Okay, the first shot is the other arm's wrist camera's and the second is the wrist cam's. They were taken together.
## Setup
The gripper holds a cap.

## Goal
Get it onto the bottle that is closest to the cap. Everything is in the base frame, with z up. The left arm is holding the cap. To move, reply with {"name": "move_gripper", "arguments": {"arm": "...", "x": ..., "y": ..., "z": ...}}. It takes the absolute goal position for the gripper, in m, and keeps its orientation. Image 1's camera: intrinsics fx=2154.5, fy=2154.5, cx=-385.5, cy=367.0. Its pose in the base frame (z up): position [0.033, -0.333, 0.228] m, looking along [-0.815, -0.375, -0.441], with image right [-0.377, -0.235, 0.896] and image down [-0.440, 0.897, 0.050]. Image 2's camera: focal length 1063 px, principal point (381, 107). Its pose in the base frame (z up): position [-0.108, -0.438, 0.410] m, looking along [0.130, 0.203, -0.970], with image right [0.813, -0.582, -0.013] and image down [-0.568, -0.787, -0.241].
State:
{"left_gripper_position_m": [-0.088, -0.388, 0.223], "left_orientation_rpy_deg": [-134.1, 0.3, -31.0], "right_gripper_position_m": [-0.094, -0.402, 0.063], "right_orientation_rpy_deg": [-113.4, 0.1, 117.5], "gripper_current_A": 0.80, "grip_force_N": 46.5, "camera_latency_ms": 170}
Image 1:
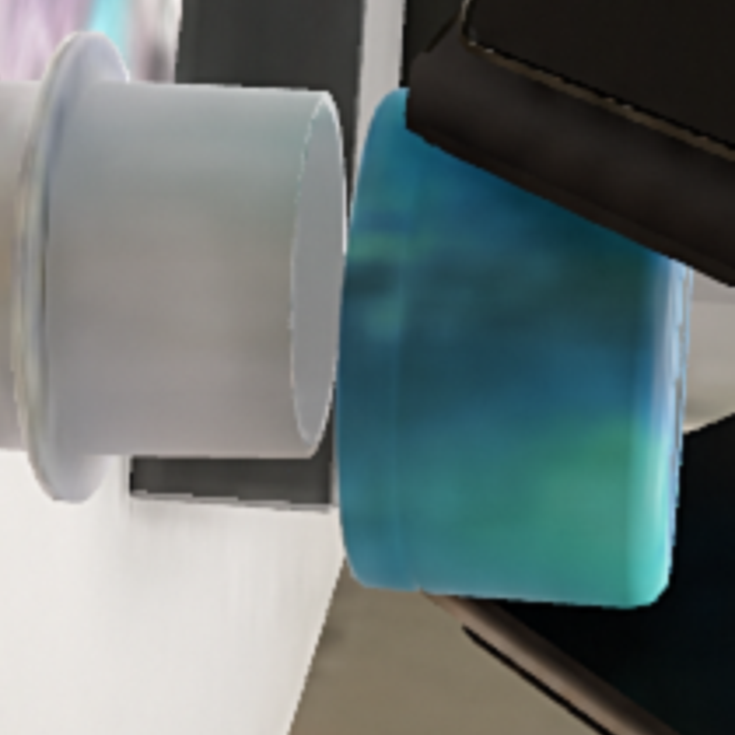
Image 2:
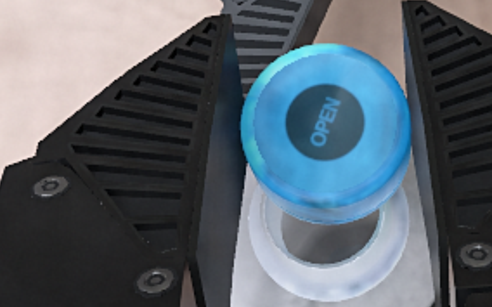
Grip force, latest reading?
46.5 N
